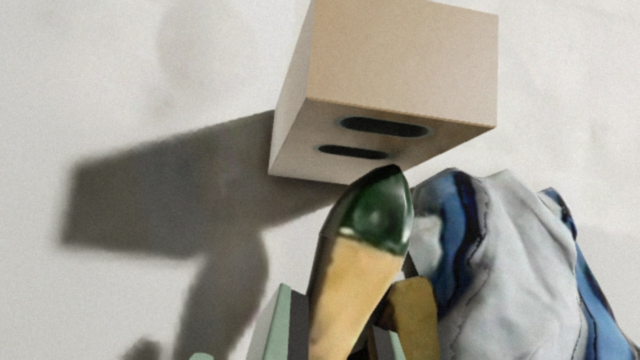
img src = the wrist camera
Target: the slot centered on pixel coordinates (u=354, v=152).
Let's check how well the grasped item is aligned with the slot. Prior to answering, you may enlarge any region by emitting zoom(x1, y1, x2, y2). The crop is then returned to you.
zoom(240, 60, 540, 360)
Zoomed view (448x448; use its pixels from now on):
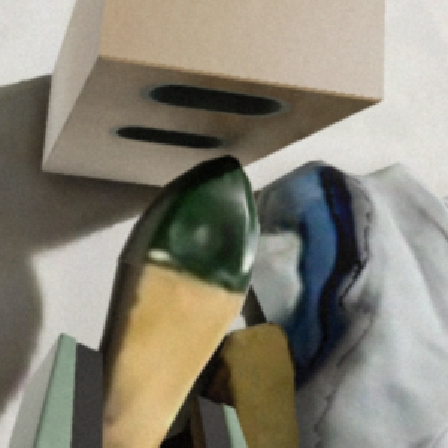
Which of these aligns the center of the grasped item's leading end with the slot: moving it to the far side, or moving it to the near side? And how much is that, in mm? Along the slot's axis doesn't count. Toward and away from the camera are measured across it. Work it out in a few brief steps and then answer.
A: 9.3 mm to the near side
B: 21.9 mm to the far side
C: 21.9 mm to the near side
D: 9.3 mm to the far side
Leading end at (232, 158), slot at (170, 138)
Gap along the axis ≈ 2.6 mm
Pushed straight in, it lands at (232, 149)
Its miss has a component of 7.9 px to the far side
Scale that way ≈ 0.85 px/mm
Offset = 7.9 / 0.85 = 9.3 mm
Final answer: A
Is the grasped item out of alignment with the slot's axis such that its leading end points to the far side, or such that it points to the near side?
far side
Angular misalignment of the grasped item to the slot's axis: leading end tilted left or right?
right
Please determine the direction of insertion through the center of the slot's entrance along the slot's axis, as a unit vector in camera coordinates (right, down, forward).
[0.09, -0.98, 0.18]
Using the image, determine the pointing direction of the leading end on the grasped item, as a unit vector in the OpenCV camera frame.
[0.41, -0.89, 0.22]
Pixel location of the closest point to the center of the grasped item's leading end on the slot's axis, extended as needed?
(169, 147)
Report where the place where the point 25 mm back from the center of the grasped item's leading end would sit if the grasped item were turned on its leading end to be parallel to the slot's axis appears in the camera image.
(227, 244)
